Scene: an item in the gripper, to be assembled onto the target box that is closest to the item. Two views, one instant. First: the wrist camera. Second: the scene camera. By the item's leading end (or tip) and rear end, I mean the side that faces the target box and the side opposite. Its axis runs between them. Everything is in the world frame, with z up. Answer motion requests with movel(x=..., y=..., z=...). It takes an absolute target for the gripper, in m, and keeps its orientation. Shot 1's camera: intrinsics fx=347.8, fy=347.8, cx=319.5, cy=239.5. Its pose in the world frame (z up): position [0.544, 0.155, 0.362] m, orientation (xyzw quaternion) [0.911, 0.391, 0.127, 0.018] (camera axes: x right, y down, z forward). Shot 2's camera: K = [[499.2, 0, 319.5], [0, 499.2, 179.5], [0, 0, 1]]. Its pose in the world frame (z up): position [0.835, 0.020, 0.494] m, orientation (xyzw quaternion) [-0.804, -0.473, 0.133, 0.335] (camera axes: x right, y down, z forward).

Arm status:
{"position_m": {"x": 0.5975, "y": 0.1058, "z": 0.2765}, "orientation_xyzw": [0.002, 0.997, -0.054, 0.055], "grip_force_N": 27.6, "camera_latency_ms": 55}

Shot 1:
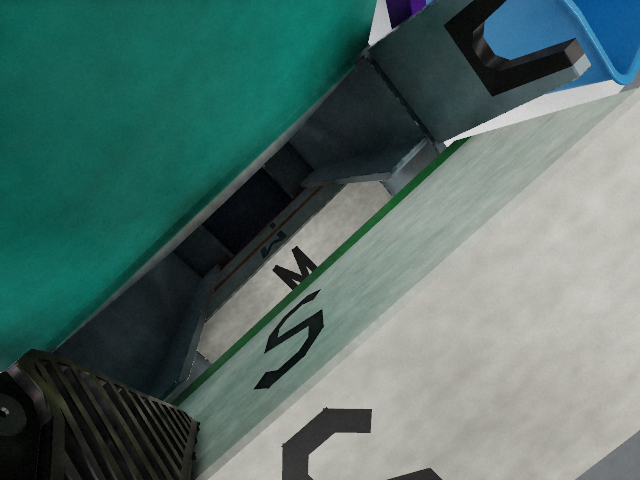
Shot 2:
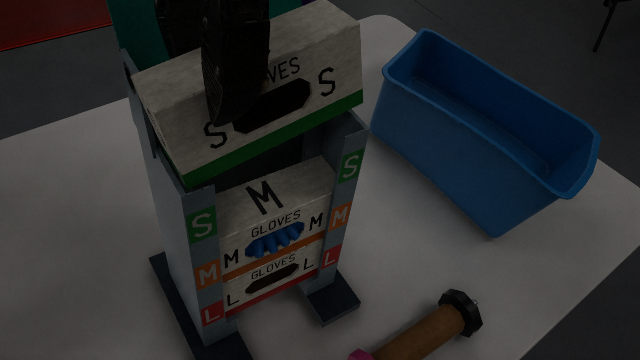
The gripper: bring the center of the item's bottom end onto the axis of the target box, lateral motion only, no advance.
movel(x=0.5981, y=0.1053, z=0.2765)
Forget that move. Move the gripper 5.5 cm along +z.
movel(x=0.5975, y=0.1058, z=0.3315)
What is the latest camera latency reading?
55 ms
